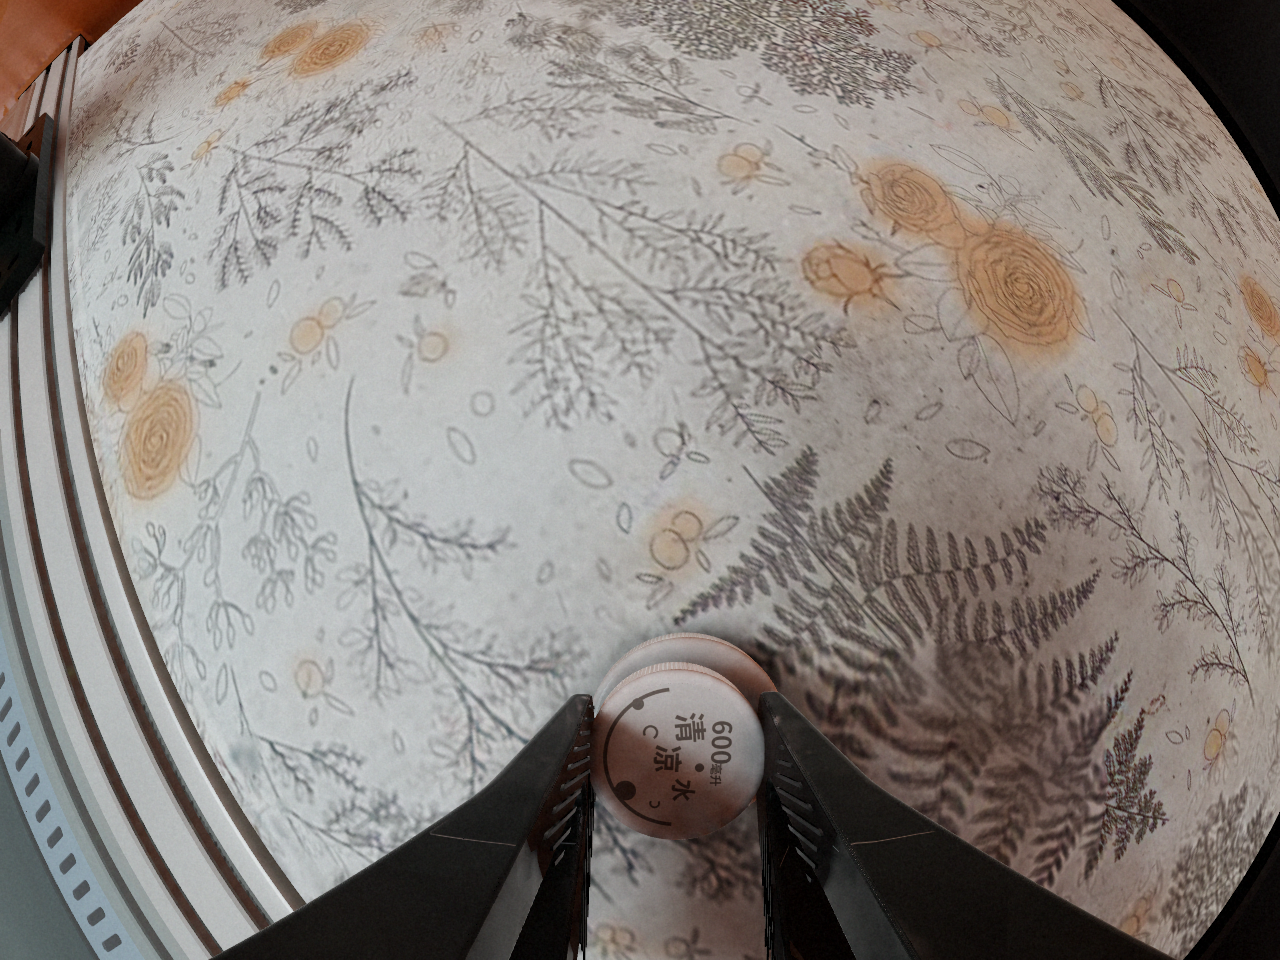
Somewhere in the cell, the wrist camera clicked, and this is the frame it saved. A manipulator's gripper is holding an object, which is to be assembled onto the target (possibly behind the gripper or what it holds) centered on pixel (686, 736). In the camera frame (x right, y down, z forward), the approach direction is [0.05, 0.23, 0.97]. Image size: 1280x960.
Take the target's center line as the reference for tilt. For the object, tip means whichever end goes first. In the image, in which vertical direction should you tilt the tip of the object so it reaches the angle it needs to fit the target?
Up
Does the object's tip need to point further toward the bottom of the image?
No
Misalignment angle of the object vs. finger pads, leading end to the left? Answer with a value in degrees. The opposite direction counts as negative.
0
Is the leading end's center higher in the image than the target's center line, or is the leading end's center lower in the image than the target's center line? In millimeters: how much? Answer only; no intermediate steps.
0 mm
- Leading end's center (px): (675, 741)
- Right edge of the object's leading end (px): (756, 739)
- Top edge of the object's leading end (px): (675, 661)
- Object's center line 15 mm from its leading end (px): (676, 757)
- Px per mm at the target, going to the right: 5.3
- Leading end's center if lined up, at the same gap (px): (687, 742)
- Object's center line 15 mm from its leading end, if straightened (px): (675, 760)
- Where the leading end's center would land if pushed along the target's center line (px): (674, 735)
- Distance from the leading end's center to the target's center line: 2 mm
